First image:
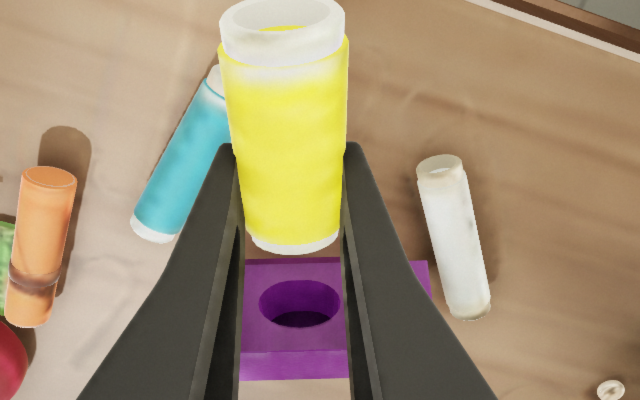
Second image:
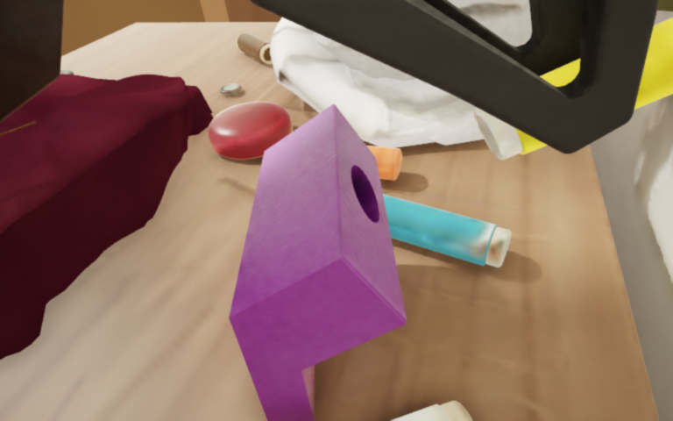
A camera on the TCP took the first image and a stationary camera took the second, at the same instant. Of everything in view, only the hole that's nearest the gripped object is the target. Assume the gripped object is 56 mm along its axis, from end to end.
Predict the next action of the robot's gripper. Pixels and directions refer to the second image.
Swing the gripped object's tail end 7 deg up in the image and 5 deg closer to the camera, pivoting on its leading end. Move the gripped object 2.7 mm up in the image and 1.6 mm closer to the camera. Then guide it straight in.
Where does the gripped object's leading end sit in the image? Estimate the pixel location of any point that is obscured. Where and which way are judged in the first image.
[295, 235]
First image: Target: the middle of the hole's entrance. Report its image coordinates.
[299, 303]
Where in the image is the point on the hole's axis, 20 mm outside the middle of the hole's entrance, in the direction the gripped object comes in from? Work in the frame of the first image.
[296, 272]
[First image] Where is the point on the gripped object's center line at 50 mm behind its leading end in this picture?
[279, 44]
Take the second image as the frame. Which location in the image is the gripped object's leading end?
[485, 134]
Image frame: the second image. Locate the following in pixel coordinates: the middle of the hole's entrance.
[365, 192]
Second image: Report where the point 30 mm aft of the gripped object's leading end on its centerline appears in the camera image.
[615, 78]
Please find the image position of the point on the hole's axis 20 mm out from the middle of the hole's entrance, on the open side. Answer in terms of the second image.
[432, 153]
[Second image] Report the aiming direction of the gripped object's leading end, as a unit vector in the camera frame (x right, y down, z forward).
[-0.89, 0.38, 0.25]
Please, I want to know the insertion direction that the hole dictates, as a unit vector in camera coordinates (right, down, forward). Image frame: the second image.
[-0.81, 0.47, 0.34]
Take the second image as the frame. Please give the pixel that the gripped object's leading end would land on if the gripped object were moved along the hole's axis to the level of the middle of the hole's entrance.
[371, 200]
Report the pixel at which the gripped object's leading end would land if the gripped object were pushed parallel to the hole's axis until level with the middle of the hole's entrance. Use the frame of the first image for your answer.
[299, 292]
